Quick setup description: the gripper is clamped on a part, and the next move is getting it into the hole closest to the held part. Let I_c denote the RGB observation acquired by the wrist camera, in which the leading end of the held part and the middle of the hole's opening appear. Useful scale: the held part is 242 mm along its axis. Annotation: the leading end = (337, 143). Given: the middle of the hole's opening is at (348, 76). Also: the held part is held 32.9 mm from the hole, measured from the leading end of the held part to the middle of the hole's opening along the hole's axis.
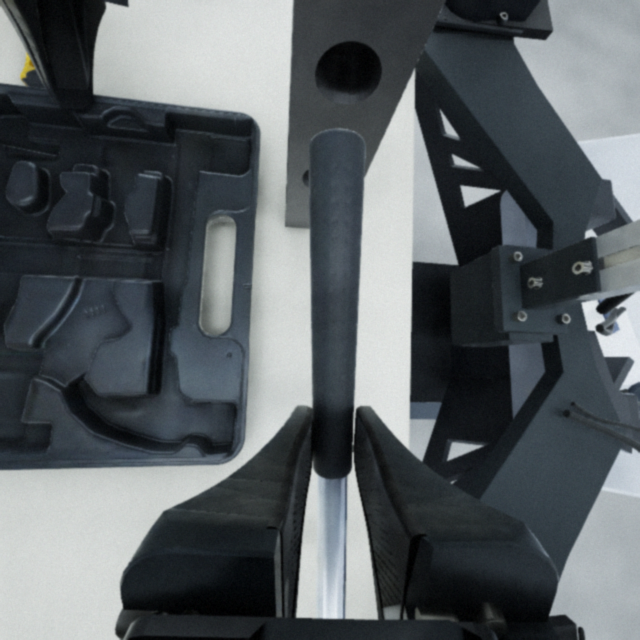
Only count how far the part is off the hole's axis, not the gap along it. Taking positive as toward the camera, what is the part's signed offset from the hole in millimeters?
+2.9 mm

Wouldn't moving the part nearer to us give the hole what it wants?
No

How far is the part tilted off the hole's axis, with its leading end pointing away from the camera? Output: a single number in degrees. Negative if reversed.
-9.9

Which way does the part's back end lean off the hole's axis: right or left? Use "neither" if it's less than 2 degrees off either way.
neither
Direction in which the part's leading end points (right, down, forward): [0.02, -1.00, -0.03]
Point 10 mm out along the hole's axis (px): (348, 97)
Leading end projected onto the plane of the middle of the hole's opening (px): (337, 70)
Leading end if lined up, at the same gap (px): (348, 148)
